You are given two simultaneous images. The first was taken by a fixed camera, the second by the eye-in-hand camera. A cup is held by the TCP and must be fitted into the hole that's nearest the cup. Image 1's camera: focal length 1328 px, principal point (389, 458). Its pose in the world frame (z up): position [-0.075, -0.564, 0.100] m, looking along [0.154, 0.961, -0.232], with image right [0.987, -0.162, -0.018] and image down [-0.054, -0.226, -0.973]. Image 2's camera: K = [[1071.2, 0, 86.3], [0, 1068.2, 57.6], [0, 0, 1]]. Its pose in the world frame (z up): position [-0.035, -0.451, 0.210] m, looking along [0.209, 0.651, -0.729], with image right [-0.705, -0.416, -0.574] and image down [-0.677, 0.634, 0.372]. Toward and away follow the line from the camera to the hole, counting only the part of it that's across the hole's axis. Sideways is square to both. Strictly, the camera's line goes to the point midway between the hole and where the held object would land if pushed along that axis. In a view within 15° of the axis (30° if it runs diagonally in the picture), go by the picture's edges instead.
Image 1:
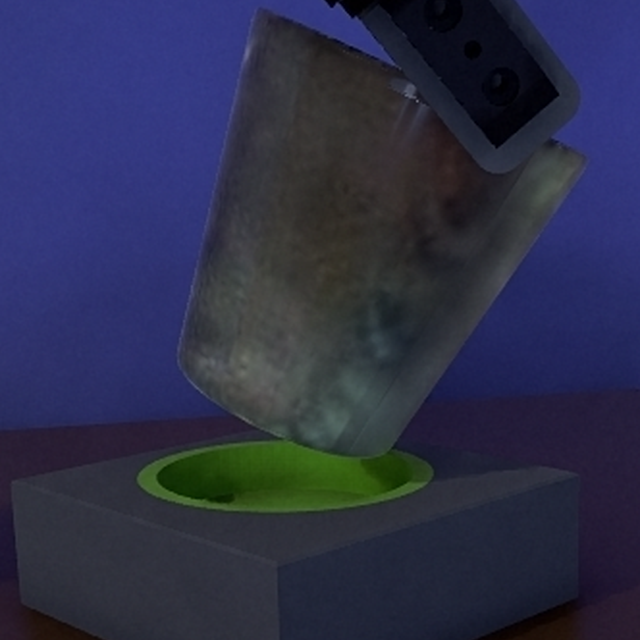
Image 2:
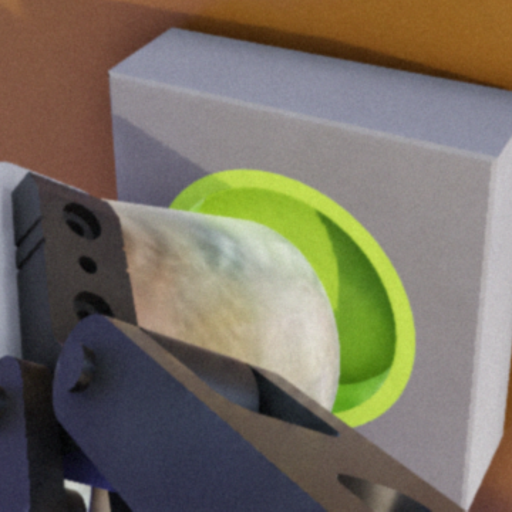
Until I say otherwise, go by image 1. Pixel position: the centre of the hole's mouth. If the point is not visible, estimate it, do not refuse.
(285, 472)

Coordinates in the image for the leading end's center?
(281, 406)

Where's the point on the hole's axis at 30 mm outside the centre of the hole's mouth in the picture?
(280, 339)

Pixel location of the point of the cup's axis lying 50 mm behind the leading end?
(371, 195)

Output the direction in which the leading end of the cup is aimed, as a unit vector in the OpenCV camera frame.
[-0.40, 0.88, 0.27]

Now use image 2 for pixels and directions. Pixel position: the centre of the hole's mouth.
(276, 303)

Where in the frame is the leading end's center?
(249, 340)

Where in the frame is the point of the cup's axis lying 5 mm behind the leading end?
(233, 344)

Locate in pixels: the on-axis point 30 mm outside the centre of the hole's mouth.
(211, 381)

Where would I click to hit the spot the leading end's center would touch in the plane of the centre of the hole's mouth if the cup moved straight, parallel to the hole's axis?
(280, 302)

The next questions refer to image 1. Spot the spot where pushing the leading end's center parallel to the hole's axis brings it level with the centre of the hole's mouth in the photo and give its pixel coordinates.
(284, 473)

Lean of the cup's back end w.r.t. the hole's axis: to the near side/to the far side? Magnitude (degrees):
Near side, 6°

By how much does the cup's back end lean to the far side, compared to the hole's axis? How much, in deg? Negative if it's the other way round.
-6

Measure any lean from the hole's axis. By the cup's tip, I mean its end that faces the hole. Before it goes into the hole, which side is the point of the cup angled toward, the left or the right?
It's angled toward the left.

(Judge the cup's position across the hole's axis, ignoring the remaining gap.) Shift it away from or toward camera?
Away

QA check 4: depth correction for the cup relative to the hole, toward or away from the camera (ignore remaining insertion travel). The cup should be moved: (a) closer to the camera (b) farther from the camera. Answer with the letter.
b
